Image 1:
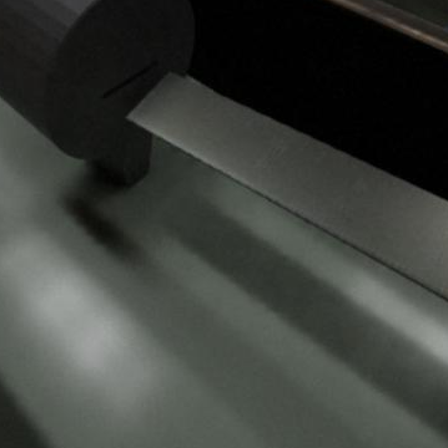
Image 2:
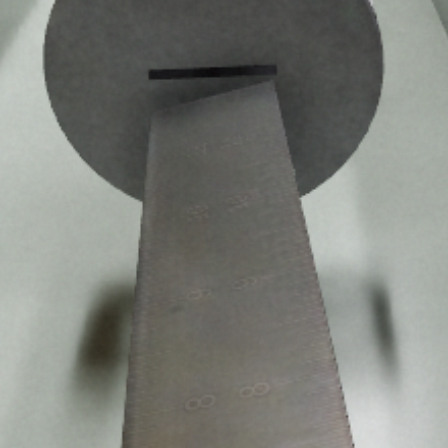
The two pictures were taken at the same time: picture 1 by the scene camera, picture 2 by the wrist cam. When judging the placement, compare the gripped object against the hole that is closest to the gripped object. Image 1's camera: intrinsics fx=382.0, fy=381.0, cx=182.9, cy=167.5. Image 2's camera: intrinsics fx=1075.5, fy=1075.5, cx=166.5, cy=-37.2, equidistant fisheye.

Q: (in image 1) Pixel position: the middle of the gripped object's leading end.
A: [148, 94]
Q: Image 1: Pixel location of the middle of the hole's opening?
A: [130, 79]
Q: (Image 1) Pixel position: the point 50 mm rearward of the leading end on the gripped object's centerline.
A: [267, 155]
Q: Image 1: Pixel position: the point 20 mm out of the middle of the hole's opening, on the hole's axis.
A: [170, 106]
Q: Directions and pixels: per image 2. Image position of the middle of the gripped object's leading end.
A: [212, 98]
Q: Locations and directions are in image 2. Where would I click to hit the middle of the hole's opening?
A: [212, 72]
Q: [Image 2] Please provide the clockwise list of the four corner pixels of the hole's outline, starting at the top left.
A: [147, 70], [276, 64], [276, 74], [148, 80]
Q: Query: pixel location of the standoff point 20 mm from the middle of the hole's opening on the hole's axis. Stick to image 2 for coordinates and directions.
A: [206, 113]
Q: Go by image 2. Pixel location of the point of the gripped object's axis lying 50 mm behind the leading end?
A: [219, 206]
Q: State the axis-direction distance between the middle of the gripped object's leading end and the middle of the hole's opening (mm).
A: 8.7 mm
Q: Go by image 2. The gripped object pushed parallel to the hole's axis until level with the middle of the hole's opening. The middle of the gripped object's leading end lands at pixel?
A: [214, 81]
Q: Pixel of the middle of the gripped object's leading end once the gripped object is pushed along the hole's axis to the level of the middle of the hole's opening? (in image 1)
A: [132, 83]
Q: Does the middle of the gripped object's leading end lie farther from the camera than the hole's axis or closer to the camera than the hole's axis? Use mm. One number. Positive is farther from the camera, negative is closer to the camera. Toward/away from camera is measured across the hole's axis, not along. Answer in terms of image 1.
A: 1.9
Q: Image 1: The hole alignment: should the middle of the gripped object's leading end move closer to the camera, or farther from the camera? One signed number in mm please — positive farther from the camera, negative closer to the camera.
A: -1.9
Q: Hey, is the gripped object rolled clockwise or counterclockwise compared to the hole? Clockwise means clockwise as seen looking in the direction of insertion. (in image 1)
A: Counterclockwise
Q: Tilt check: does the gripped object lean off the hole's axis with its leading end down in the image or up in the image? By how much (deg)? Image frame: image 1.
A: Down, 6°
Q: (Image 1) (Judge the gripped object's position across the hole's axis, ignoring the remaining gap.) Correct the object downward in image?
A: No
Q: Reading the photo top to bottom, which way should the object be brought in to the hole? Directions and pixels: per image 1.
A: Toward the top
